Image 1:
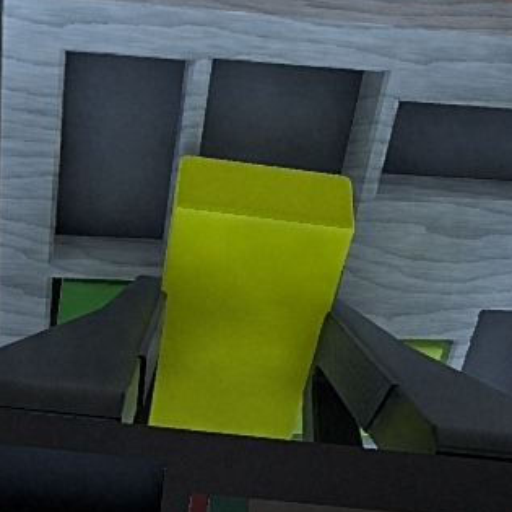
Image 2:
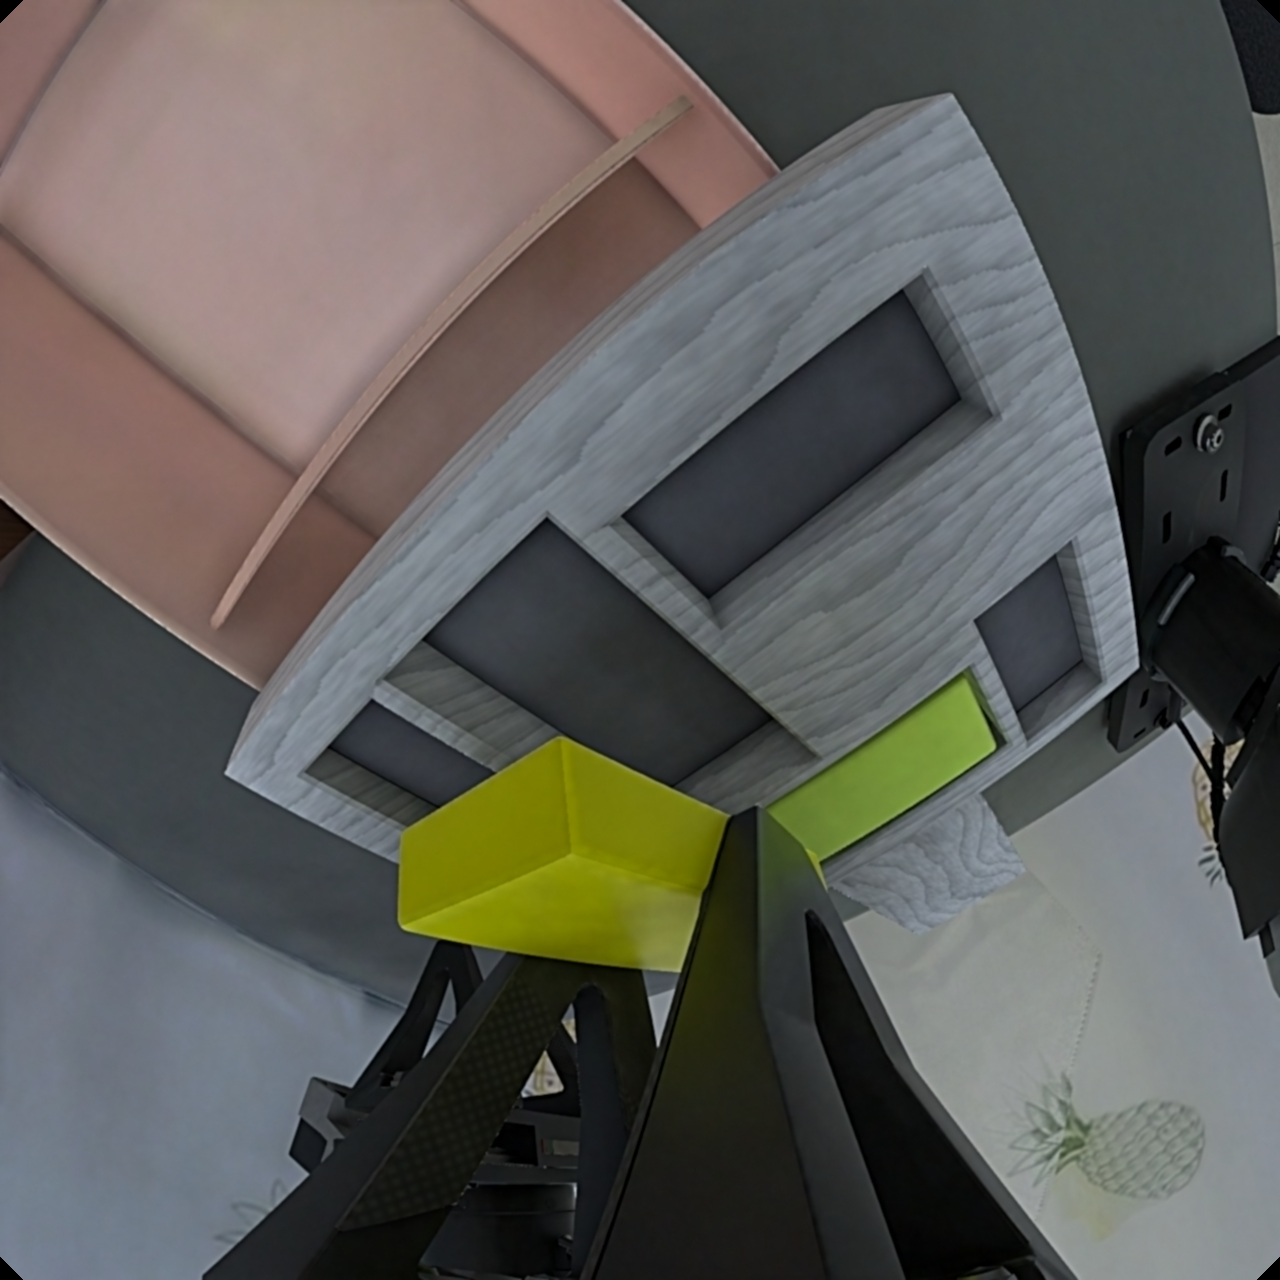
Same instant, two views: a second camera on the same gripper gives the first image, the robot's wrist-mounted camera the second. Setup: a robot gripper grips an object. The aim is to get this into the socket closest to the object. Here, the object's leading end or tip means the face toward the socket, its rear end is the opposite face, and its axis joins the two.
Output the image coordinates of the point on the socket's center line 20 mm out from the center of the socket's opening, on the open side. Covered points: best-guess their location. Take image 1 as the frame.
[288, 274]
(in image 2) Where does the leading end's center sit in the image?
[638, 849]
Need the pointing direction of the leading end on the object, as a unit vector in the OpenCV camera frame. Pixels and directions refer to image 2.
[-0.15, -0.73, 0.67]
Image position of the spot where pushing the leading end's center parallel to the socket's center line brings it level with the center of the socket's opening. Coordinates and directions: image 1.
[235, 233]
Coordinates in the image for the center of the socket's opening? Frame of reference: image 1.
[274, 205]
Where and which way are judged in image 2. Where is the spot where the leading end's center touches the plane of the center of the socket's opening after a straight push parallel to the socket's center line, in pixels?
[625, 774]
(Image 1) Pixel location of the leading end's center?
[241, 281]
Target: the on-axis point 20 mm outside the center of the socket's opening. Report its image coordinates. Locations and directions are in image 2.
[648, 847]
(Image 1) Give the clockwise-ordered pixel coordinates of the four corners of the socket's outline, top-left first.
[210, 57], [389, 71], [328, 327], [173, 323]
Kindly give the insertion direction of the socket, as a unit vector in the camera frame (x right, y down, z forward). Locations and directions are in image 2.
[-0.15, -0.60, 0.78]
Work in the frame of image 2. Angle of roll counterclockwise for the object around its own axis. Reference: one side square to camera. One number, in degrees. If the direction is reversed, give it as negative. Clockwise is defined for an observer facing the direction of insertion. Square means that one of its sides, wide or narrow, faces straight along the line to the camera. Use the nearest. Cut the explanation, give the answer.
36
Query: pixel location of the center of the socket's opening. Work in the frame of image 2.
[626, 729]
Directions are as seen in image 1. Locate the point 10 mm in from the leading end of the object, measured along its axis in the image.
[239, 324]
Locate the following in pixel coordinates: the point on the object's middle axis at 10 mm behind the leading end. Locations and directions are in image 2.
[650, 916]
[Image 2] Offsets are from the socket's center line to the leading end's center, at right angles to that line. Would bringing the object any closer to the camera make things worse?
No
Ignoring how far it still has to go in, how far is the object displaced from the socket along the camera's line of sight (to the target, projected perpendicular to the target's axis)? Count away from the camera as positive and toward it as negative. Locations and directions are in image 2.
+9.7 mm
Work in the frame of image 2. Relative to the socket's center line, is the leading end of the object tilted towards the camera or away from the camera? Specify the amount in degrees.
10° towards
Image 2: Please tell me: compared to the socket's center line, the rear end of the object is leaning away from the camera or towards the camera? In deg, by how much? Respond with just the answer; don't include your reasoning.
10° away
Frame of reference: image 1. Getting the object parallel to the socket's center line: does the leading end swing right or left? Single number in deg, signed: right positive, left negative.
-8
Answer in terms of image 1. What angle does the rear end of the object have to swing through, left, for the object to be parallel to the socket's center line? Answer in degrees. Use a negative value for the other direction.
-8
